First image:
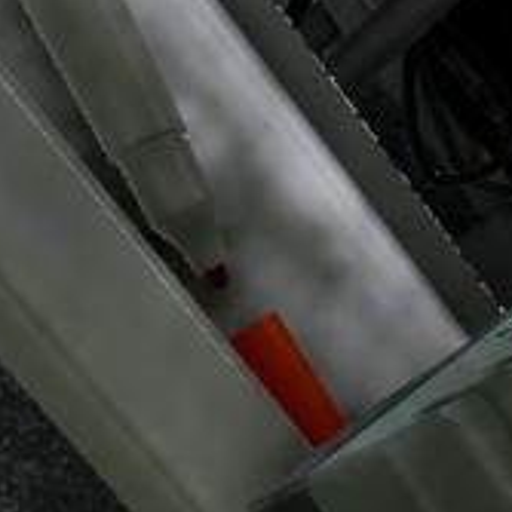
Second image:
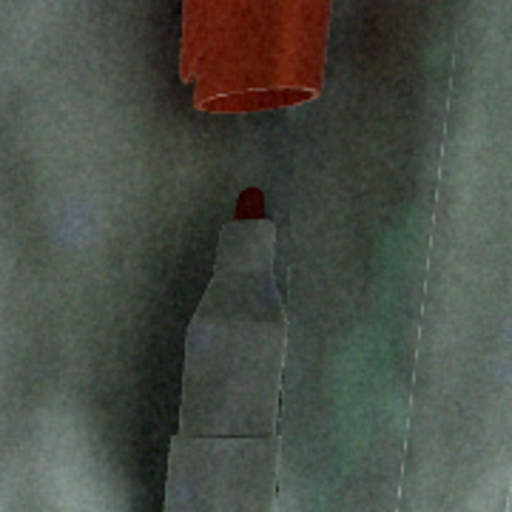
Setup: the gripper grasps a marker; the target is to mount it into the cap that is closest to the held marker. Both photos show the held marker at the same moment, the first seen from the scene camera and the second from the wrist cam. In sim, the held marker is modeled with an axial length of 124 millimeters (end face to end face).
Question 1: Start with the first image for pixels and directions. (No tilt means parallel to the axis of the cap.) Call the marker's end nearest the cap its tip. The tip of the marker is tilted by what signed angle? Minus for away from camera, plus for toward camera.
-2°

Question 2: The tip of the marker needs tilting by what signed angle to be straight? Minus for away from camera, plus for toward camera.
+2°

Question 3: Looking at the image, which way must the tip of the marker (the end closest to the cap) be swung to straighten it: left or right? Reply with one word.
right

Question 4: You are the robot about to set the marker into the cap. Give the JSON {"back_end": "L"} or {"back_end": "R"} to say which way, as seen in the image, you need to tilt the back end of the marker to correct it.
{"back_end": "L"}

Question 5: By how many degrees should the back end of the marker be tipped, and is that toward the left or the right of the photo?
6°, toward the left.

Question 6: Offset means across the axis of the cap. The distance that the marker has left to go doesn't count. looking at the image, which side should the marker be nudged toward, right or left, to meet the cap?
left

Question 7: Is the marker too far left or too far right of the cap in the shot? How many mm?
Right, 1.7 mm

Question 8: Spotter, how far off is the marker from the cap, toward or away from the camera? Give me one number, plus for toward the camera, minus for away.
+1.1 mm
